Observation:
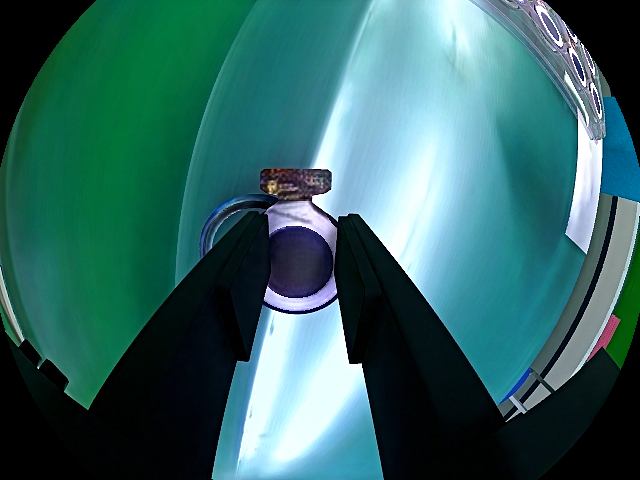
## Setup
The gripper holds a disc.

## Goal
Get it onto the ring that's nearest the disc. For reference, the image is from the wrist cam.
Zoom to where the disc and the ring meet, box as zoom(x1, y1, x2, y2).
zoom(170, 70, 510, 410)
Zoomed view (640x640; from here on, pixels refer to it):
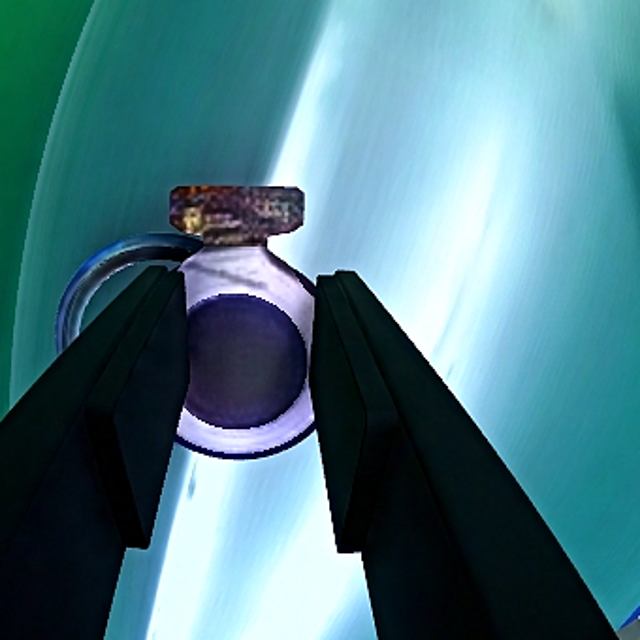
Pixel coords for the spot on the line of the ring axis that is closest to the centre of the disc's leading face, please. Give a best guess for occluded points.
[155, 360]
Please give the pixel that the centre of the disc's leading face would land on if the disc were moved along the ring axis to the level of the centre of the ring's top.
[235, 320]
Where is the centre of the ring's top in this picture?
[159, 351]
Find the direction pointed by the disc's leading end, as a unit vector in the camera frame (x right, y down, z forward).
[-0.05, -0.24, 0.97]
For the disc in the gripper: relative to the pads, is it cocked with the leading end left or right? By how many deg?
Hard to tell from this view: somewhere between 7 degrees left and 24 degrees right. I'd look again from closer, or from another side.
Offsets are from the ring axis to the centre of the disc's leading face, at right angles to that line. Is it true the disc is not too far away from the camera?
Yes
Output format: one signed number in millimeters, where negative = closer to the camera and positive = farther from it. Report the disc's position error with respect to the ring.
-10.4
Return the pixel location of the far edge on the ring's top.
[143, 446]
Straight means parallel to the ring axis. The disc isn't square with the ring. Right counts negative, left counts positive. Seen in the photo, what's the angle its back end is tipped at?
5°
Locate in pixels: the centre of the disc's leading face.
[235, 327]
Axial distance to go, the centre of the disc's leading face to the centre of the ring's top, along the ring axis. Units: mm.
5.2 mm
